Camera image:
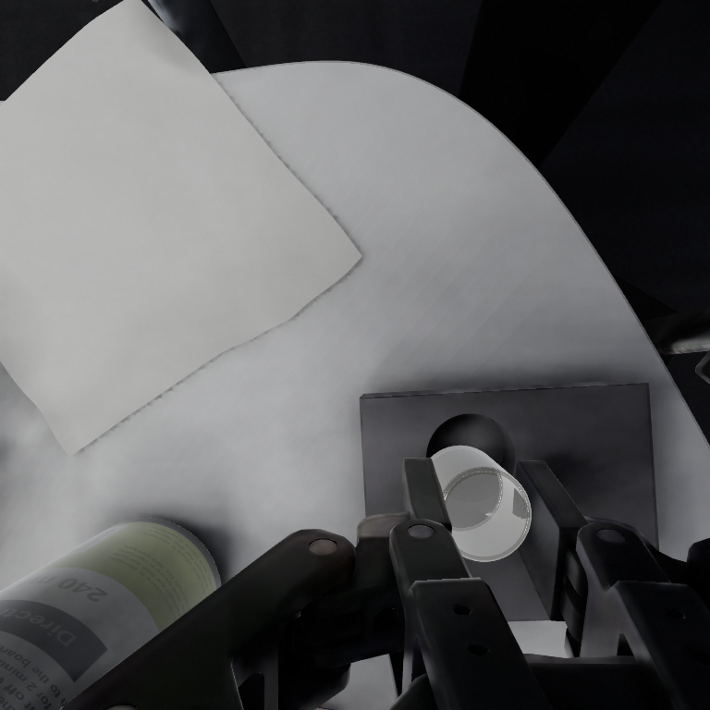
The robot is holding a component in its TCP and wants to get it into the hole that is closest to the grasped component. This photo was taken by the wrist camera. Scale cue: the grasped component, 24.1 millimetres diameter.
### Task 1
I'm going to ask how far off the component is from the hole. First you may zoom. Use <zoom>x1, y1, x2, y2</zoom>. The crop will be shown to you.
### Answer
<zoom>350, 390, 590, 630</zoom>
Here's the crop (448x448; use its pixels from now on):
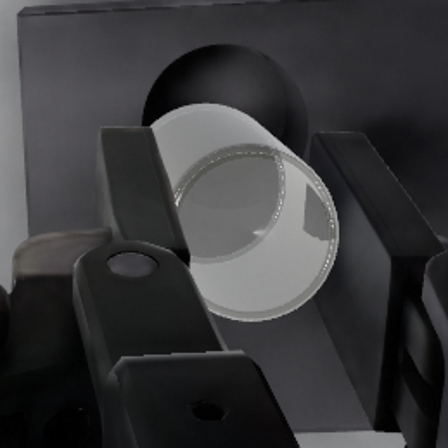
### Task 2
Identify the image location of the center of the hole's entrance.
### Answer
(224, 126)
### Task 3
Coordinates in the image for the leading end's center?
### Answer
(205, 183)
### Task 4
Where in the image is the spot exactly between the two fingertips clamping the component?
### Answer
(225, 192)
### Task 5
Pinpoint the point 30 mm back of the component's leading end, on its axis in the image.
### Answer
(244, 226)
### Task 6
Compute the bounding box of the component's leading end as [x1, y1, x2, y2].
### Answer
[126, 103, 285, 263]
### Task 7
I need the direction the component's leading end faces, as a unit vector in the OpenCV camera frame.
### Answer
[0.00, 0.02, 1.00]
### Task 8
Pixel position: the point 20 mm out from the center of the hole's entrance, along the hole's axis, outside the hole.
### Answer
(241, 147)
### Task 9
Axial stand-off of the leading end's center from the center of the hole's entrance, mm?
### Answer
Hard to tell from nearly end-on: about 0 to 14 mm. A side view would settle it.
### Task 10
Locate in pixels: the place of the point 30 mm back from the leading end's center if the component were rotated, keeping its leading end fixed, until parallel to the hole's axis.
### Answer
(229, 227)
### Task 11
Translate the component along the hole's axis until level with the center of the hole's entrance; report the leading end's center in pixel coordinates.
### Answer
(204, 181)
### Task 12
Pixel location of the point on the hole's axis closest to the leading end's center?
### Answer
(226, 128)
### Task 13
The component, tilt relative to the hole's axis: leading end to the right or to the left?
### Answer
left
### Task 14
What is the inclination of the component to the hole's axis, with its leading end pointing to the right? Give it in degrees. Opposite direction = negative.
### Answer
-4
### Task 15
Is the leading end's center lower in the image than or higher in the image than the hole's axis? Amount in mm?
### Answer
lower, 8.3 mm
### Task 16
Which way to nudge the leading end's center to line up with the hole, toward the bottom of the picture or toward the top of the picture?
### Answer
up
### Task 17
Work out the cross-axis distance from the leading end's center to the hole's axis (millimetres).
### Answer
8.8 mm
